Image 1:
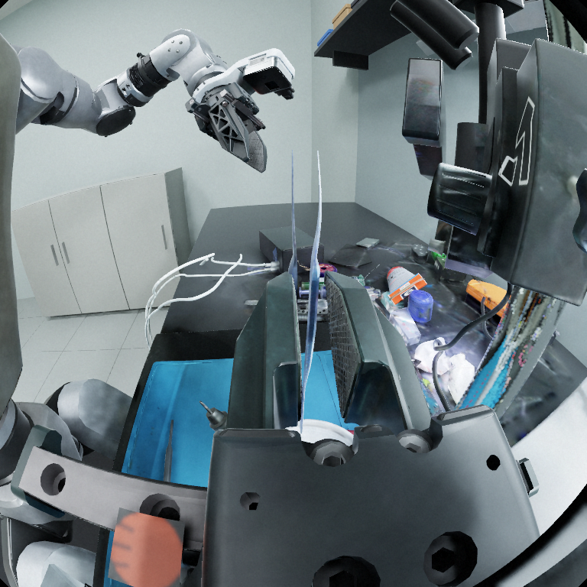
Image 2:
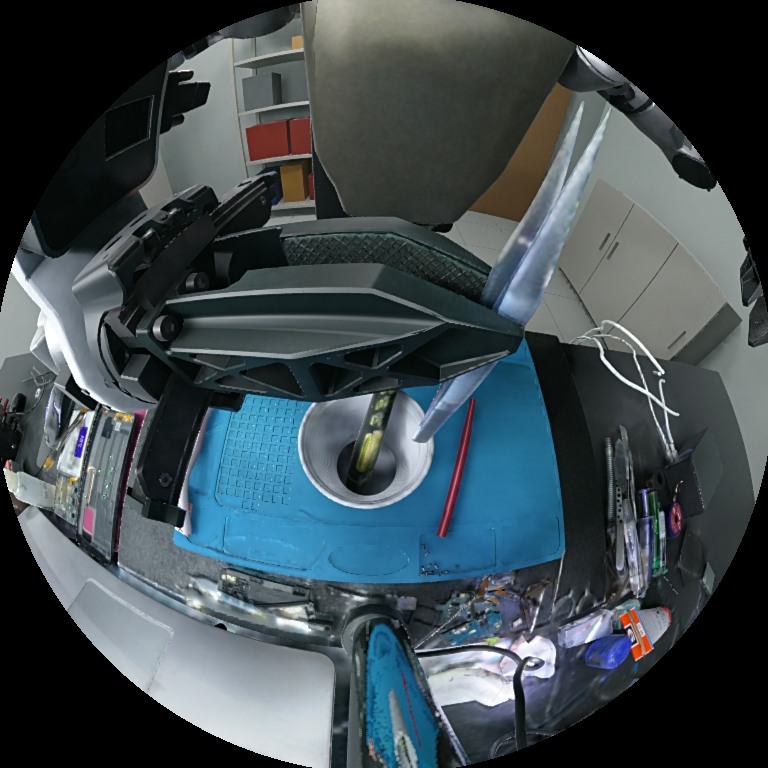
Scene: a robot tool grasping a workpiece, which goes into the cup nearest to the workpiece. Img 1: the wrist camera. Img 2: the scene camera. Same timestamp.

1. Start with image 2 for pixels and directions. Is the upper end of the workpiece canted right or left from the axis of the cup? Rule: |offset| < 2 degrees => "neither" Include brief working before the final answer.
Leading end at [419, 441]
50 mm back along its center line: [449, 396]
If it were straight, that would be at [446, 395]
The difference has a component of 2.6 px right
At about 2.87 px/mm, that's 2.6 / 2.87 = 0.9 mm
Its upper end leans asin(0.9 / 50) = 1° that way, so its leading end points left
So: neither
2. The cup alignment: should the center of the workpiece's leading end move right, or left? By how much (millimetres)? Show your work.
Leading end at [419, 441], cup at [366, 438]
Gap along the axis ≈ 1.6 mm
Pushed straight in, it lands at [419, 442]
Its miss has a component of 51.8 px right
Scale that way ≈ 1.97 px/mm
Offset = 51.8 / 1.97 = 26.3 mm
So: 26.3 mm left
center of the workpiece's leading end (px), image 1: [301, 428]
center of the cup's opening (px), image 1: [307, 471]
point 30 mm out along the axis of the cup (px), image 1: [309, 444]
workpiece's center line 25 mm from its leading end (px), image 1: [302, 401]
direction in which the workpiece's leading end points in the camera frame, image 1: [0.00, 0.88, 0.48]
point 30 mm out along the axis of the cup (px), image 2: [366, 415]
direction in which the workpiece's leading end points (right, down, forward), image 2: [-0.09, 0.50, 0.86]
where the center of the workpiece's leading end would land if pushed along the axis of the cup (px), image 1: [301, 430]
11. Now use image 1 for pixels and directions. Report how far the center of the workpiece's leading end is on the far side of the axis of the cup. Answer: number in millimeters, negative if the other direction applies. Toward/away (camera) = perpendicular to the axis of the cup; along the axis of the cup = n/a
+26.7
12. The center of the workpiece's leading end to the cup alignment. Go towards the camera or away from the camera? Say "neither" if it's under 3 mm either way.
towards
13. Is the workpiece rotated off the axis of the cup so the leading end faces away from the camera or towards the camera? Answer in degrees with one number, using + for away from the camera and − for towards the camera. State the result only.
-1
